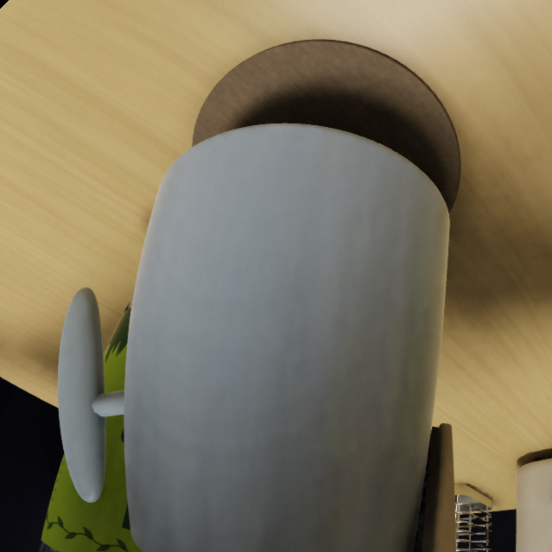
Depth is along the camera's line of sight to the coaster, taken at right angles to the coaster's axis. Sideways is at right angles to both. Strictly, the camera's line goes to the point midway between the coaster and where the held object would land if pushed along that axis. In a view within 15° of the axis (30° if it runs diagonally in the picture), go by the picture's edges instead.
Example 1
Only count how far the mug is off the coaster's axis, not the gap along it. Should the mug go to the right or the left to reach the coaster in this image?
The left

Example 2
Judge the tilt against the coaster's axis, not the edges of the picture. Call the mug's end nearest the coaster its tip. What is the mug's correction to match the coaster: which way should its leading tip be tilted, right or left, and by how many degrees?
Right, 12.7 degrees

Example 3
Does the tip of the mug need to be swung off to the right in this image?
Yes.

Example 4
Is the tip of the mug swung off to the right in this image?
No.

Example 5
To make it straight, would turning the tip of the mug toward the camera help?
No

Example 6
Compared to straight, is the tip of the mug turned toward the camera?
Yes
